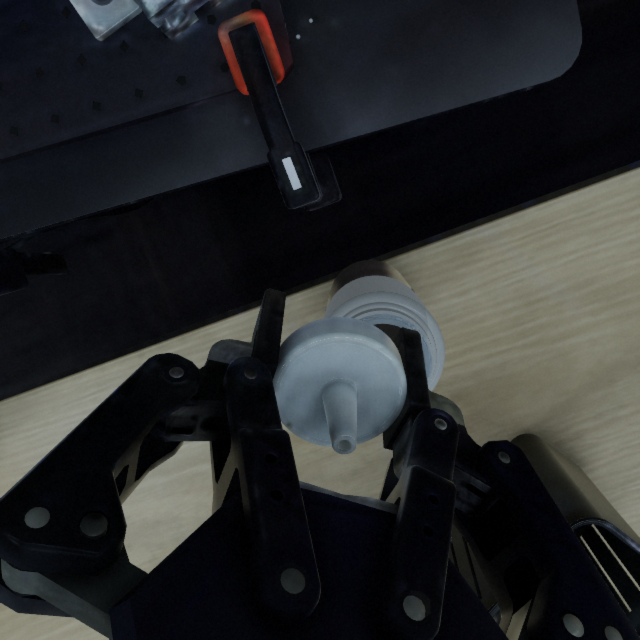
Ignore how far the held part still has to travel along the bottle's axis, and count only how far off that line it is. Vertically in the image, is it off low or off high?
High
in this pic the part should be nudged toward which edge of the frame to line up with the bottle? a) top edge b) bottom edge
b
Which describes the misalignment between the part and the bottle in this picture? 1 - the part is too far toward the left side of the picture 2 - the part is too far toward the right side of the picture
1
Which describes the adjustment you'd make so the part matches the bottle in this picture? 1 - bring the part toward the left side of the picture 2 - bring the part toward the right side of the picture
2
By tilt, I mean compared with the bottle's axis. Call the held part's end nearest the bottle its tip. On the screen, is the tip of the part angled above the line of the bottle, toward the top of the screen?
Yes
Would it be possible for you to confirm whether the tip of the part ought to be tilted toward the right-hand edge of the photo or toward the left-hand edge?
It ought to be tilted toward the right-hand edge.
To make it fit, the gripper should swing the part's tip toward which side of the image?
Right
